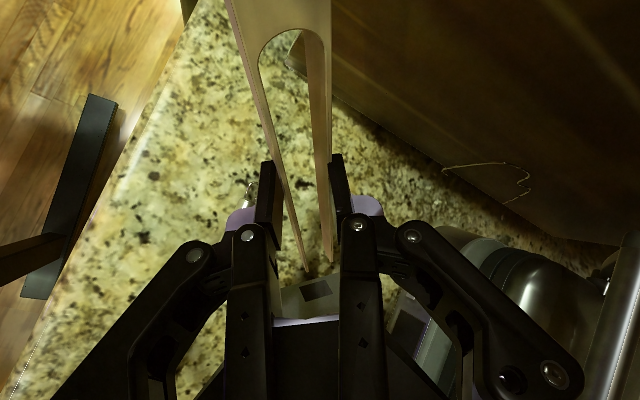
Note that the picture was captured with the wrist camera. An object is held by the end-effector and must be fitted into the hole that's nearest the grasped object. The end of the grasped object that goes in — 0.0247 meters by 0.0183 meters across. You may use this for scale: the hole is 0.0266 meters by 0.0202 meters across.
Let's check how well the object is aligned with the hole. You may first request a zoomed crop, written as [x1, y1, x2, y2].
[170, 160, 380, 370]
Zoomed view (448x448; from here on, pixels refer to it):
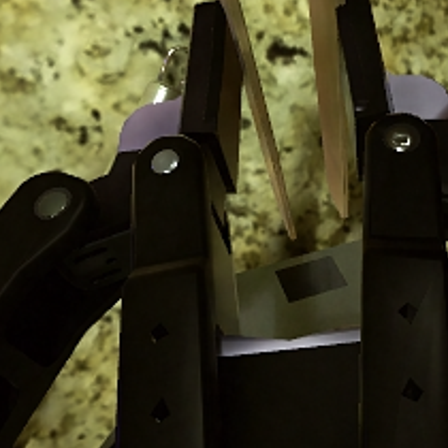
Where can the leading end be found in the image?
(312, 212)
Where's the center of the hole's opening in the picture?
(311, 278)
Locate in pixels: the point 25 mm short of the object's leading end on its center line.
(309, 189)
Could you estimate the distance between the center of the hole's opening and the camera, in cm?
27.5 cm
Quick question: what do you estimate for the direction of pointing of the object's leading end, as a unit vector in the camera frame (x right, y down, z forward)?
[0.04, 0.52, 0.85]
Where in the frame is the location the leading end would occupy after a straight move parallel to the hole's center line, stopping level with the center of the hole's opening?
(315, 278)
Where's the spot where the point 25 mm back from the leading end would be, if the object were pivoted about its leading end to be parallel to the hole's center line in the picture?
(310, 159)
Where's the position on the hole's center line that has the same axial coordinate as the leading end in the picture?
(307, 211)
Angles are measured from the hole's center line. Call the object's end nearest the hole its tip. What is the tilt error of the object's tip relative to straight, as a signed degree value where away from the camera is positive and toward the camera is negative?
+33°
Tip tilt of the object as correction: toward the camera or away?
As correction, the tip should be tilted 33° toward the camera.
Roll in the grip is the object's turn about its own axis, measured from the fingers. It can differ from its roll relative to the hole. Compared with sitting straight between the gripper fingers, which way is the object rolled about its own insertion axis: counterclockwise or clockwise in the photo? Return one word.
counterclockwise
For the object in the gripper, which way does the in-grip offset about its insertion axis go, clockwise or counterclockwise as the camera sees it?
counterclockwise
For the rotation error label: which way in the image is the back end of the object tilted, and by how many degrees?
Left, 2°
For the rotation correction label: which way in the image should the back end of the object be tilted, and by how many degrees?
Right, 2°
